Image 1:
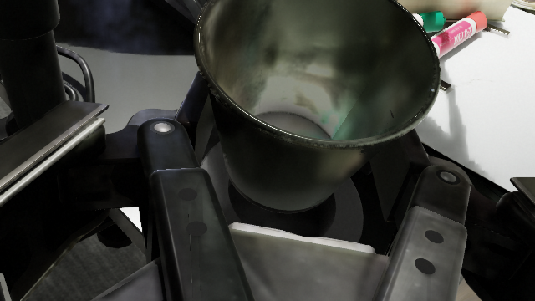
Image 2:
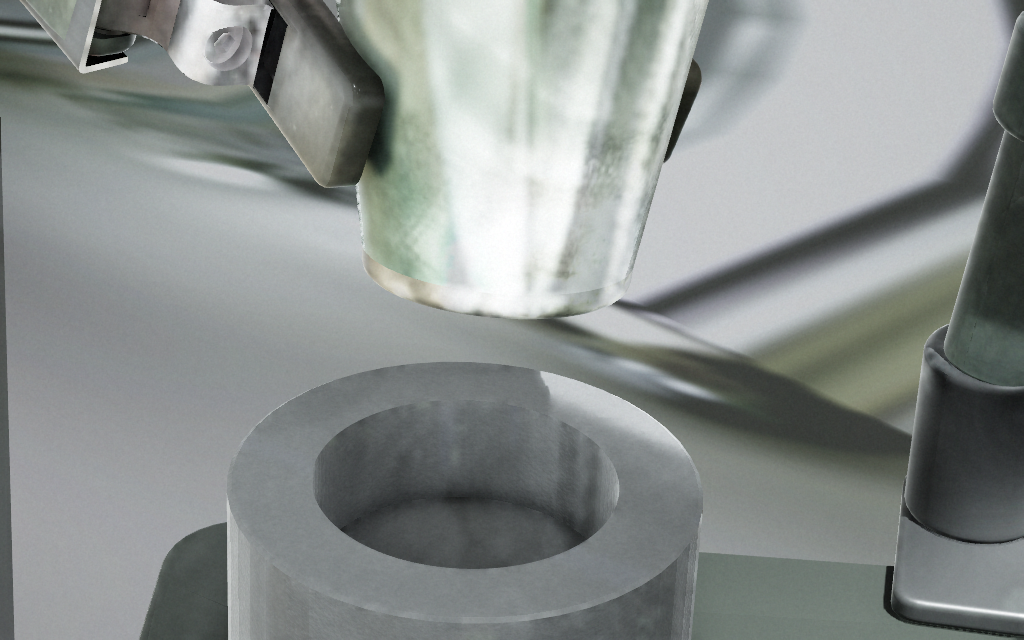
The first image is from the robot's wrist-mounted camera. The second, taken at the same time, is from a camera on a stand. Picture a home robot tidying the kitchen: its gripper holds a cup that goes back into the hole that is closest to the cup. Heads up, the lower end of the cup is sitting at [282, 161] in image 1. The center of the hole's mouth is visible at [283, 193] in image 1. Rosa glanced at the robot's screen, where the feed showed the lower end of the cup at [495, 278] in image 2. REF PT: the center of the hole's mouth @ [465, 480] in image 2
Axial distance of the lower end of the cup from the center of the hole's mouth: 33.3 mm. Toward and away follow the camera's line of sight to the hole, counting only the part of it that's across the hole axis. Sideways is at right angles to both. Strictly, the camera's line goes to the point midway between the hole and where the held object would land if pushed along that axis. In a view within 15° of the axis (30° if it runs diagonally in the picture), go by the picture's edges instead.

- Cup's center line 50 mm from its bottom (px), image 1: [309, 75]
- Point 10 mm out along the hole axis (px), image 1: [290, 181]
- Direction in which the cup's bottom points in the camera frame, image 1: [-0.13, 0.55, 0.83]
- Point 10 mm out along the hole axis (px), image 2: [467, 432]
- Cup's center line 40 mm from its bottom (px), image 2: [515, 55]
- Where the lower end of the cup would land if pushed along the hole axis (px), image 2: [488, 439]
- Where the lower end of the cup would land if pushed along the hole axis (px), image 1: [260, 205]
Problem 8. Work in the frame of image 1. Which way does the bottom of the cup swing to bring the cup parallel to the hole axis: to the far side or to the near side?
Near side
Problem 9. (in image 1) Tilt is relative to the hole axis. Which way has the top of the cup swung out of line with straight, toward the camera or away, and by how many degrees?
Toward the camera, 10.1°
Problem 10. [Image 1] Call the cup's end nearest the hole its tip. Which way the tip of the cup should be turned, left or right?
It should be turned to the left.
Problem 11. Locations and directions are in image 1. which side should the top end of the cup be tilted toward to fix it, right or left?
right
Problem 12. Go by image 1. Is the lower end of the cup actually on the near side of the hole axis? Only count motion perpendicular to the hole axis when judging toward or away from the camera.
Yes
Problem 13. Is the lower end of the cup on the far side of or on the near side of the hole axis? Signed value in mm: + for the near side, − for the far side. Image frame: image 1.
+12.4
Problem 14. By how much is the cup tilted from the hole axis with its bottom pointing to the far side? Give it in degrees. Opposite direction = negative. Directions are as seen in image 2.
-11.0
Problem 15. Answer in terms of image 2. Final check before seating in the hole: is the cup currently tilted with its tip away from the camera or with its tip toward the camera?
It is tilted with its tip 11.0° toward the camera.
